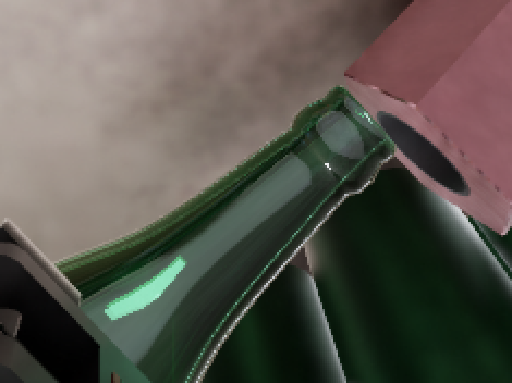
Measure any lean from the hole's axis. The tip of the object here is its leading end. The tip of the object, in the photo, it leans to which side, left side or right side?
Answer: right

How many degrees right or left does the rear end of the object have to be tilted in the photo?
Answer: 6° right.

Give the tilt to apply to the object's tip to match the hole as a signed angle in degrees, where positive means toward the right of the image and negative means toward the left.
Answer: -6°

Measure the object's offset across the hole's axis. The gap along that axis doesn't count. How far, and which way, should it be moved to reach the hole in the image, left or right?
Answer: 17.7 mm right

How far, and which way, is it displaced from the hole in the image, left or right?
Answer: 17.7 mm left

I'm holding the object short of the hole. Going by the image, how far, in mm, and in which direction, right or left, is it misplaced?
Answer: 17.7 mm, left

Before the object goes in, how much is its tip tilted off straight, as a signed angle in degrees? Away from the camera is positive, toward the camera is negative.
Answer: -9°

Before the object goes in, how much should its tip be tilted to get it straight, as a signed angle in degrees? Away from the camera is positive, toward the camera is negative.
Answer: +9°

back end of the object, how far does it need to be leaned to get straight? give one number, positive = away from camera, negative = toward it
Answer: -9°
